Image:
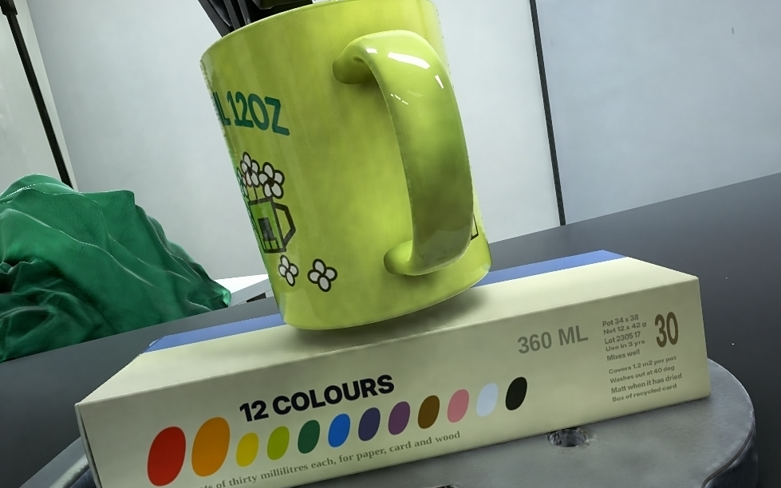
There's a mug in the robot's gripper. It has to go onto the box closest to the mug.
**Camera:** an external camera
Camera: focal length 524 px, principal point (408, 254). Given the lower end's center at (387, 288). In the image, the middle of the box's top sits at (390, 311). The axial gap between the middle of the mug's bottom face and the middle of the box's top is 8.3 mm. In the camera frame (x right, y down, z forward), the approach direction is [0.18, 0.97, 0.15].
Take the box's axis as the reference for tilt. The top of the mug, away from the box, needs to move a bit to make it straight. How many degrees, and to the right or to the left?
4° to the right
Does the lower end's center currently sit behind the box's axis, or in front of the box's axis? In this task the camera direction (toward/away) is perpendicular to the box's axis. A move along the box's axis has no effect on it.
behind
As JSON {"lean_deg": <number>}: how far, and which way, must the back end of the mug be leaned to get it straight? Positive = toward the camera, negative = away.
{"lean_deg": -2}
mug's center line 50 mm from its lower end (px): (354, 164)
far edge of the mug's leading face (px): (383, 268)
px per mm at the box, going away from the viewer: 0.6
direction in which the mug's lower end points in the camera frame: [0.24, 0.95, 0.19]
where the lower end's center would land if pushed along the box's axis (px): (391, 308)
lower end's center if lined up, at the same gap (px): (386, 290)
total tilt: 4 degrees
